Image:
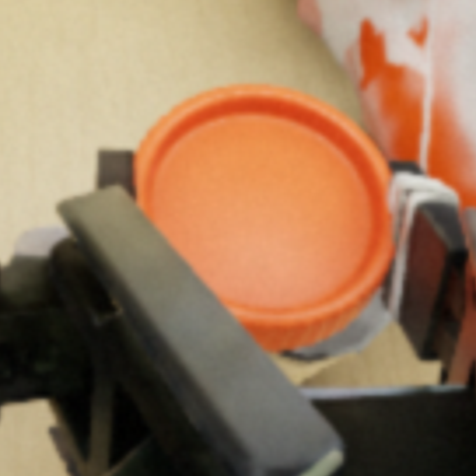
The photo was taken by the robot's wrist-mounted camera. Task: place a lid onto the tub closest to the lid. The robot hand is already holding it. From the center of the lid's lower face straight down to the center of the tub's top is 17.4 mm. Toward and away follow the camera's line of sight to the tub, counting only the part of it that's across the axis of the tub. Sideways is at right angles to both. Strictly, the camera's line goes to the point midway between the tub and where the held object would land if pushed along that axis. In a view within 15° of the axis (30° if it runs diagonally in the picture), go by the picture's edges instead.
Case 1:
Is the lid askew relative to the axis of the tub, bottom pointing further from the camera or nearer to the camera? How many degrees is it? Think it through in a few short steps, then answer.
If it were straight, the lid would be seen about 23° from end-on
It's seen about 30° from end-on
Its upper end leans 30 - 23 = 7° further from the camera, so its bottom points nearer to the camera
So: nearer, 7°
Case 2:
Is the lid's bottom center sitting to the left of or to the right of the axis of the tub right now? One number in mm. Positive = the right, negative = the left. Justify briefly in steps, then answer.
Bottom at [257, 222], tub at [307, 254]
Gap along the axis ≈ 17.4 mm
Pushed straight on, it lands at [244, 253]
Its miss has a component of 56.7 px to the left
Scale that way ≈ 4.83 px/mm
Offset = 56.7 / 4.83 = 11.7 mm
So: -11.7
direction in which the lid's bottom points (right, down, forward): [0.01, 0.59, 0.81]
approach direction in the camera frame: [0.05, 0.49, 0.87]
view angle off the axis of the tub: 23°
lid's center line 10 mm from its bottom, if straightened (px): [266, 201]
